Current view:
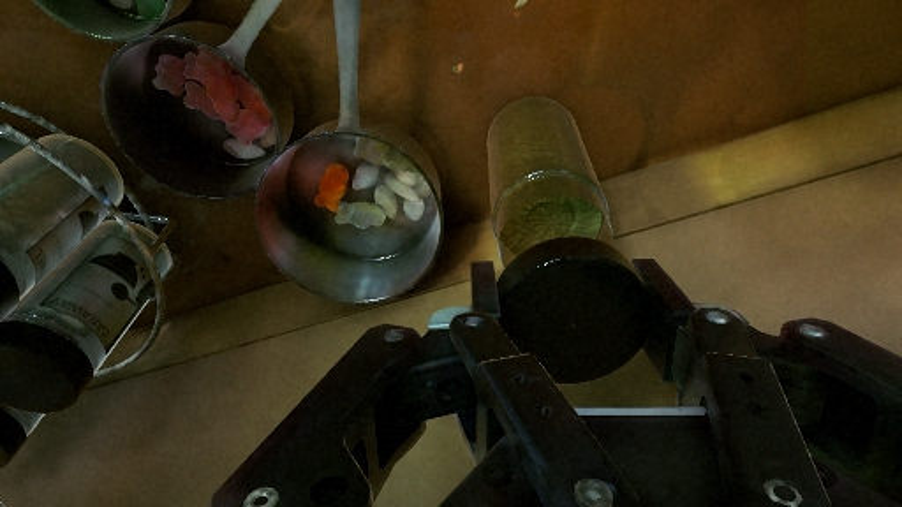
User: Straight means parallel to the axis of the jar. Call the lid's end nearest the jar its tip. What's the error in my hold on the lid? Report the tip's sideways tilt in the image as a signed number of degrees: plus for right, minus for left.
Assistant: -3°
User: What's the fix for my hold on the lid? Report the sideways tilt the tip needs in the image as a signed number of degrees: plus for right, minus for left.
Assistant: 3°
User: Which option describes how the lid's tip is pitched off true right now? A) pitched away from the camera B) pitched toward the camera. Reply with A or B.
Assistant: A
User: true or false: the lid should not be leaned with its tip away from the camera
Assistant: true
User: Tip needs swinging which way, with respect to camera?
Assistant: Toward the camera.
